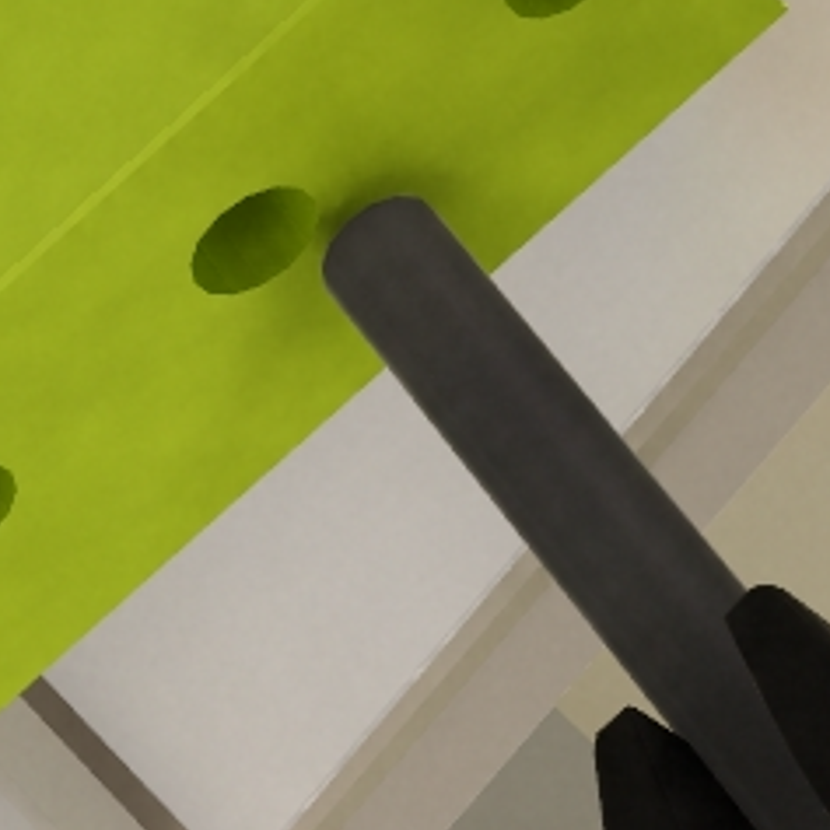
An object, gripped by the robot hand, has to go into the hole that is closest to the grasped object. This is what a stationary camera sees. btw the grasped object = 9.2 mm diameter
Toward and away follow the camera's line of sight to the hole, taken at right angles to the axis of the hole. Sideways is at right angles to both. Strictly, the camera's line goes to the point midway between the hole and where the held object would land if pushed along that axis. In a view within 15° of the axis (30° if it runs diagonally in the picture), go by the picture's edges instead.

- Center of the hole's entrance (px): (254, 241)
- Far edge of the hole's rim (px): (280, 274)
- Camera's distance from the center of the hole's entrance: 24.5 cm
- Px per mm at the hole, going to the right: 14.8
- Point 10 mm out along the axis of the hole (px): (327, 341)
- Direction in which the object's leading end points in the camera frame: [-0.53, -0.65, 0.54]
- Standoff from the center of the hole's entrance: 2.9 mm
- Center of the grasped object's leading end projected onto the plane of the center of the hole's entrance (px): (351, 212)
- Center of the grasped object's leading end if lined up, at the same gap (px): (275, 269)
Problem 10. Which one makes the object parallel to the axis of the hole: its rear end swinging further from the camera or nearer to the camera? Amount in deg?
1° nearer
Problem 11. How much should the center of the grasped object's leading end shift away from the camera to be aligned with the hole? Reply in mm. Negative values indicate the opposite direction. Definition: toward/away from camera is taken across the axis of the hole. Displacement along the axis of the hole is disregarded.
-4.1
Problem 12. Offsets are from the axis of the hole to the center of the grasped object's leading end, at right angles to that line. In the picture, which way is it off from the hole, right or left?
right
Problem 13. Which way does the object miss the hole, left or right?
right
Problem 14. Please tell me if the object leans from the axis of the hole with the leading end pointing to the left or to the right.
Left
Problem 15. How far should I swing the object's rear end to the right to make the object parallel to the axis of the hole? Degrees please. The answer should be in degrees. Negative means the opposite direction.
-2
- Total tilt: 2°
